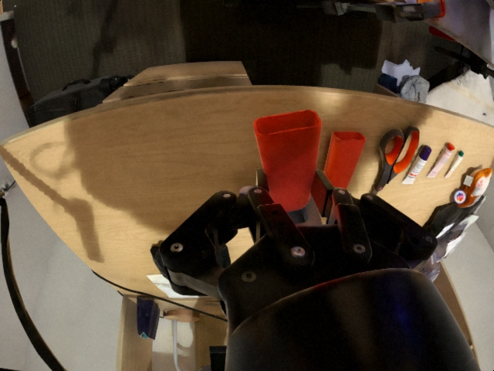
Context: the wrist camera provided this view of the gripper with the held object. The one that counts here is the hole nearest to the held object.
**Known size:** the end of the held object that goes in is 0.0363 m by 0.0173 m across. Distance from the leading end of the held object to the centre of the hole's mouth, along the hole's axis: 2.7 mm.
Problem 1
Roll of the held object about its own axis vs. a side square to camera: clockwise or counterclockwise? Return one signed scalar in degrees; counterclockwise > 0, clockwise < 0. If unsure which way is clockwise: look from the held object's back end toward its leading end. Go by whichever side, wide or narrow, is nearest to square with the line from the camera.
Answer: 11
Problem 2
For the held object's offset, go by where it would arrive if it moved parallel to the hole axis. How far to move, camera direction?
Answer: 10.4 mm toward the camera.
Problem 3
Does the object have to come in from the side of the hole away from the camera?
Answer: Yes
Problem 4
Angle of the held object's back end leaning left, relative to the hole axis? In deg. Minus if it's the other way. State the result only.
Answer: 6
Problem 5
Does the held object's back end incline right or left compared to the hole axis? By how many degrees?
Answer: left, 6 degrees
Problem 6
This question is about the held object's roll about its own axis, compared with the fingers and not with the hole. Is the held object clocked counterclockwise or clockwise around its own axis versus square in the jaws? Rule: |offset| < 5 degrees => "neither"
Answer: counterclockwise
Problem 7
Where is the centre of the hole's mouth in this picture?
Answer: [288, 215]
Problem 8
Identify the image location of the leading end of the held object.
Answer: [290, 205]
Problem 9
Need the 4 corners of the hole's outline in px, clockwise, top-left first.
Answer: [267, 209], [304, 203], [309, 221], [270, 228]
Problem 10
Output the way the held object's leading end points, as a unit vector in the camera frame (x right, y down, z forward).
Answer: [0.18, 0.57, 0.80]
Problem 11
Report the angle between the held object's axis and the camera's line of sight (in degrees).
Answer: 29 degrees
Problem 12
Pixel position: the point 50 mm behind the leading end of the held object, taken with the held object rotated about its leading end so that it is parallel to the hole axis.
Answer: [296, 175]
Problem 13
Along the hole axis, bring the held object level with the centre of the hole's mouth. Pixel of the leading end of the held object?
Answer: [290, 206]
